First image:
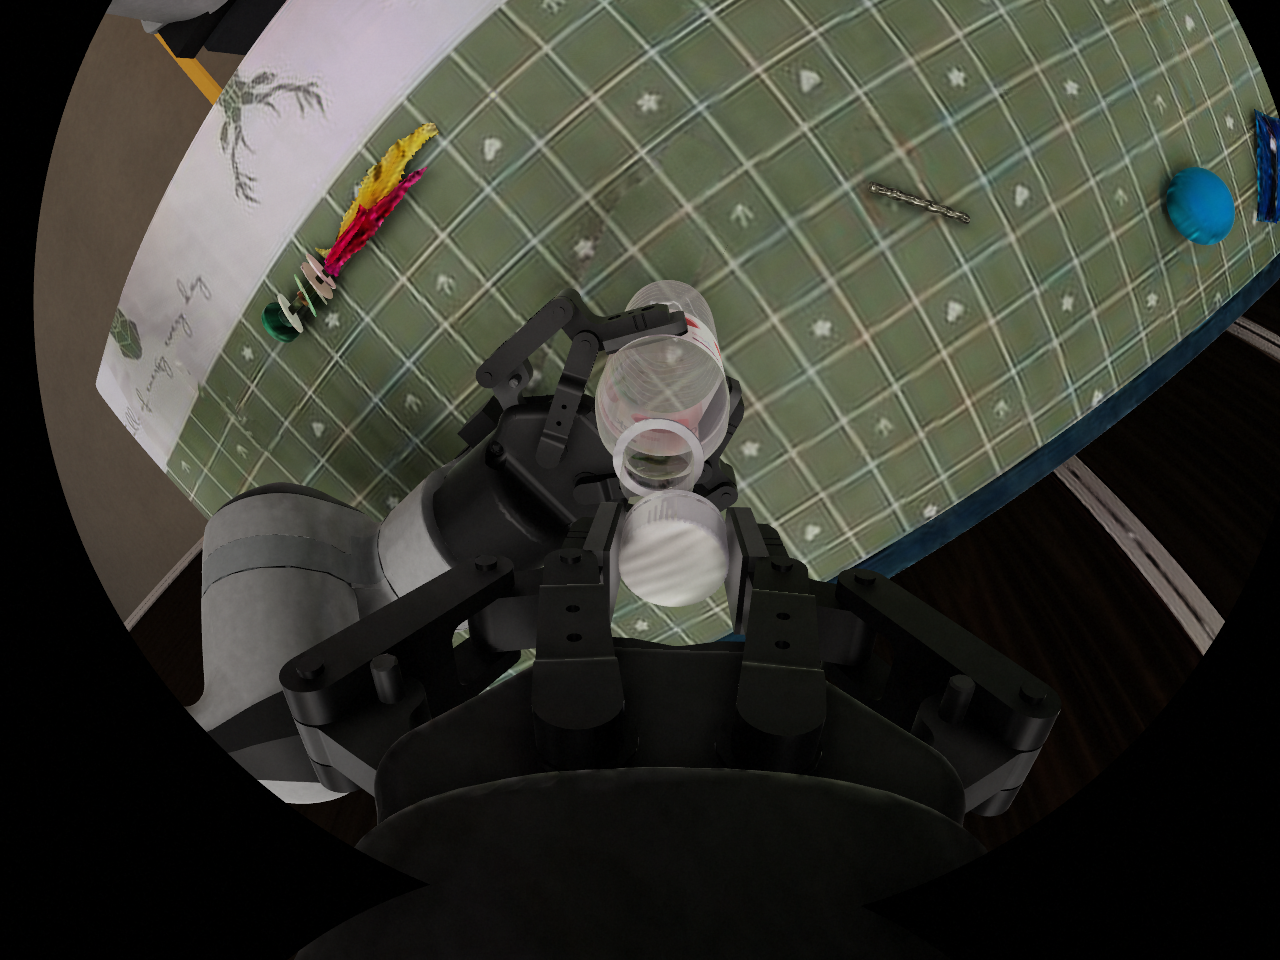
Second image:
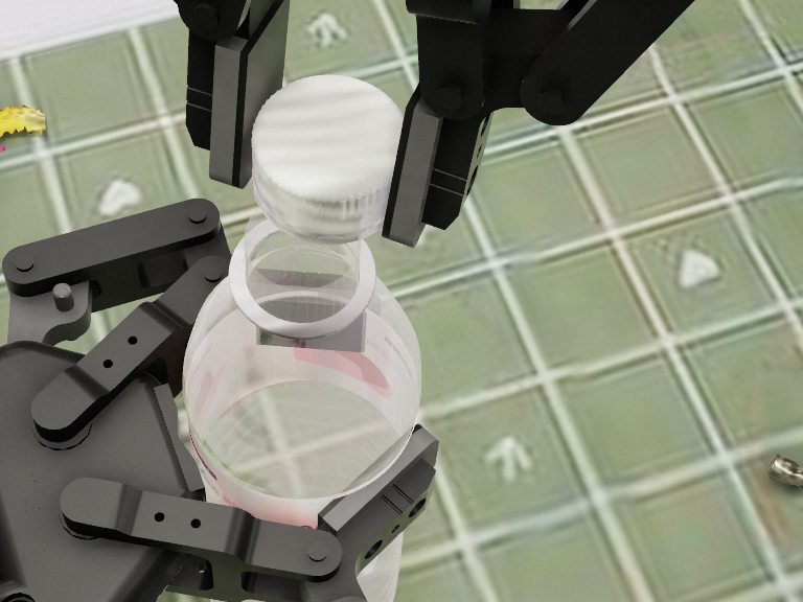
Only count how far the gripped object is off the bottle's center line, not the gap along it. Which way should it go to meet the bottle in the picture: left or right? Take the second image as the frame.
Left
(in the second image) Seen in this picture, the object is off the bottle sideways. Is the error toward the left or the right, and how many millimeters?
Toward the right, 5.4 mm
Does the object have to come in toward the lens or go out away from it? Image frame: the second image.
out
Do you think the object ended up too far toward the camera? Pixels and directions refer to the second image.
Yes
